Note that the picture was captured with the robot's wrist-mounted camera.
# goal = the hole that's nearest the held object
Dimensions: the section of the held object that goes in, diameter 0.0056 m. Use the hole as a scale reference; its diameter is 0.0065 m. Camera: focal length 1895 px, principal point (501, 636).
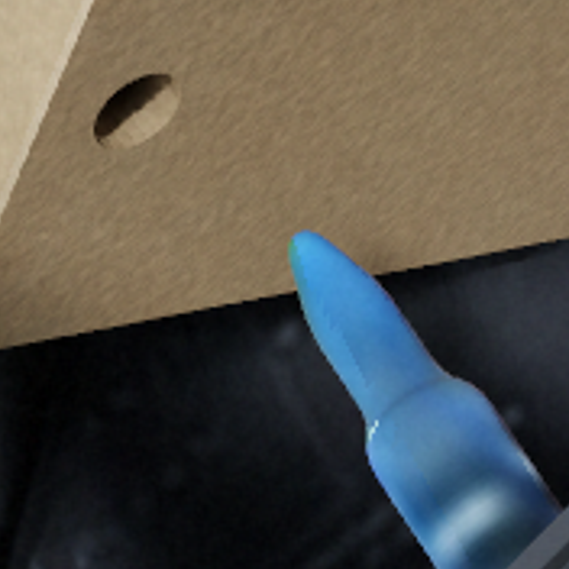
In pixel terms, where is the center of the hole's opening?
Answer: (138, 111)
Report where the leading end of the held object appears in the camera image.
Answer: (297, 237)
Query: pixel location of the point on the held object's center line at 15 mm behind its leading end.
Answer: (429, 417)
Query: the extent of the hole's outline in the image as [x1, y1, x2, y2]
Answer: [93, 72, 181, 149]
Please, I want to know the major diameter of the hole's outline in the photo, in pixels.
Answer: 102
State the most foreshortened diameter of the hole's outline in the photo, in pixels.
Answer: 57
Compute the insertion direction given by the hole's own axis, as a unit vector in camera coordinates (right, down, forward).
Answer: [-0.57, -0.78, 0.24]
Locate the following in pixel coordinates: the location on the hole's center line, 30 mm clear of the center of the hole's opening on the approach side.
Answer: (402, 473)
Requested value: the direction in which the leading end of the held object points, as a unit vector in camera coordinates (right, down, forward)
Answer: [-0.57, -0.79, 0.23]
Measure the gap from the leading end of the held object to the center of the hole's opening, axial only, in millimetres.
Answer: 12.1
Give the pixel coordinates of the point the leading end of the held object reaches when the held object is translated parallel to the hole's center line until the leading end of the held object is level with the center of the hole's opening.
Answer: (195, 100)
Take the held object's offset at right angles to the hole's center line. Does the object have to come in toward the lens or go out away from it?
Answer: in
